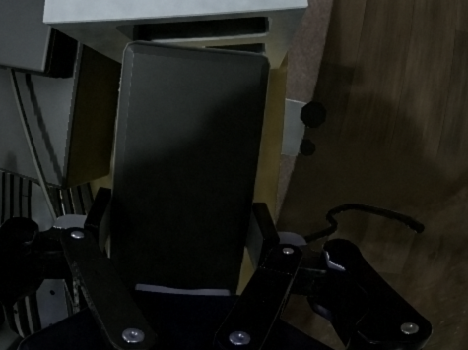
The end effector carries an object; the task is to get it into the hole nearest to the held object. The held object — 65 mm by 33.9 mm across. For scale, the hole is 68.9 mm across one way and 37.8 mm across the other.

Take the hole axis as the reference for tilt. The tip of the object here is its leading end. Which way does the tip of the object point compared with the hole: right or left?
Right
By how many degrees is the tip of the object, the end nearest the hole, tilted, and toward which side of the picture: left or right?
8° to the right
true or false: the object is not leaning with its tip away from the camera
true
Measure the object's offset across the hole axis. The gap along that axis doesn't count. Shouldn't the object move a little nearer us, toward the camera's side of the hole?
Yes
